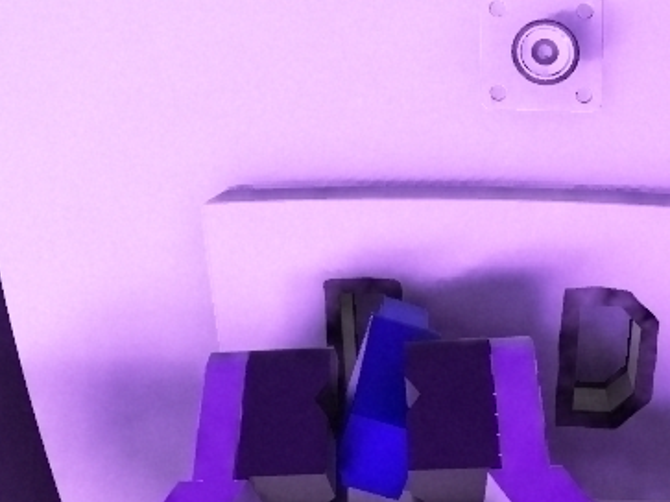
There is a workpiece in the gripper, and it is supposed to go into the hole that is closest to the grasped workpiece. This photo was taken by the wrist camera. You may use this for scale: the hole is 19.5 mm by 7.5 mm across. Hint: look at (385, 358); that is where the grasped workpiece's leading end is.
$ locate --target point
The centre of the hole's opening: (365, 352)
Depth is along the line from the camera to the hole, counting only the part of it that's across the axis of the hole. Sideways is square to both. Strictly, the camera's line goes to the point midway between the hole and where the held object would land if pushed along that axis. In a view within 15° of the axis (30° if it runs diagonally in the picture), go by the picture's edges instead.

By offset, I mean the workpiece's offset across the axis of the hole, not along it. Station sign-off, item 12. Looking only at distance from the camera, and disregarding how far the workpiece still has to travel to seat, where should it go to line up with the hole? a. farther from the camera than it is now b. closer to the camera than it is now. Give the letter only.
a

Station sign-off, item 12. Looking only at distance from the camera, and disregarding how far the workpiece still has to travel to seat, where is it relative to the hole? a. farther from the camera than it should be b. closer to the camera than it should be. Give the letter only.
b

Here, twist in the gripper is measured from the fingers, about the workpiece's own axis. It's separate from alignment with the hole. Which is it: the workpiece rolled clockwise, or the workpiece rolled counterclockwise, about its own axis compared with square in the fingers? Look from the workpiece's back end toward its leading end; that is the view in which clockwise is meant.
clockwise

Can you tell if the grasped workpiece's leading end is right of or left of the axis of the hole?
right

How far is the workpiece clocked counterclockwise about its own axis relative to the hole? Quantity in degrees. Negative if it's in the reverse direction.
-20.1

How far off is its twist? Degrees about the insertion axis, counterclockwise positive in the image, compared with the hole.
-20.1

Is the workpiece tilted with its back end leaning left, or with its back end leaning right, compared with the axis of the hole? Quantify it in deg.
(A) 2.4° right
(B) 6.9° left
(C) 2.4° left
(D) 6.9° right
D
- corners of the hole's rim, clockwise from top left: (337, 292), (386, 293), (392, 408), (346, 406)
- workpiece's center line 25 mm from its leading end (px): (376, 449)
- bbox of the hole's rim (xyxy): [337, 292, 392, 408]
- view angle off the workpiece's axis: 25.7°
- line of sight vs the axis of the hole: 27.2°
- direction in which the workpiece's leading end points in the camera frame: [0.00, -0.45, 0.89]
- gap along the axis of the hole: 4.2 mm
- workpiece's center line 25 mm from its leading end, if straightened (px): (349, 447)
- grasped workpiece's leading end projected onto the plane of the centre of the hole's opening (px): (390, 346)
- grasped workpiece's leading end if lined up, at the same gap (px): (360, 363)
